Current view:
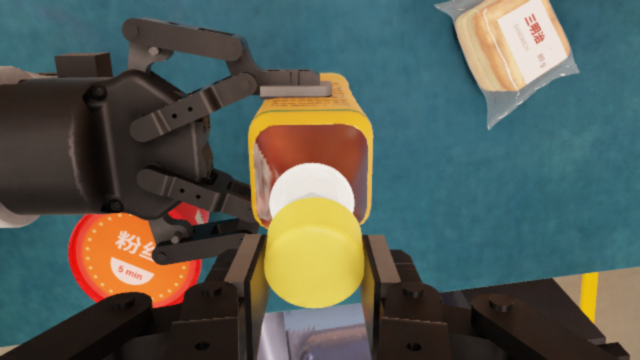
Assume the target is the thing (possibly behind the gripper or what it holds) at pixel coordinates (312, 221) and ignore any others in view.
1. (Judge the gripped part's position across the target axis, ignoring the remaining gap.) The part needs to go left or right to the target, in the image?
Left

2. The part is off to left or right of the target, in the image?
Right

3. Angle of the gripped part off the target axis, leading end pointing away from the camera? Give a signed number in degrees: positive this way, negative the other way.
-8

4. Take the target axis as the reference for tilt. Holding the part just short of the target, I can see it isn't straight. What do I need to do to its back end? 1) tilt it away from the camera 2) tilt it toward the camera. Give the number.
2

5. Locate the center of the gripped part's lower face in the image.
x=314, y=238

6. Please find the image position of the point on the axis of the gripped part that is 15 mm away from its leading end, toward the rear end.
x=314, y=265

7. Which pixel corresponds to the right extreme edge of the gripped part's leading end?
x=361, y=237

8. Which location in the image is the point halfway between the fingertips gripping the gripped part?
x=314, y=271

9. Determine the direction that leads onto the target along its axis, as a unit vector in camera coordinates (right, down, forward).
[-0.02, -0.32, 0.95]

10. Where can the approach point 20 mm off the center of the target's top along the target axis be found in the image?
x=312, y=247

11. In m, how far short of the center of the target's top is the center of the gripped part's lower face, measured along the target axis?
0.0134 m

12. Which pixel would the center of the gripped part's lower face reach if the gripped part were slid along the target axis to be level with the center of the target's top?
x=314, y=221

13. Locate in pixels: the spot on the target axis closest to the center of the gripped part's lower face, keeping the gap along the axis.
x=312, y=238

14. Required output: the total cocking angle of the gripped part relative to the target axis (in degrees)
8°
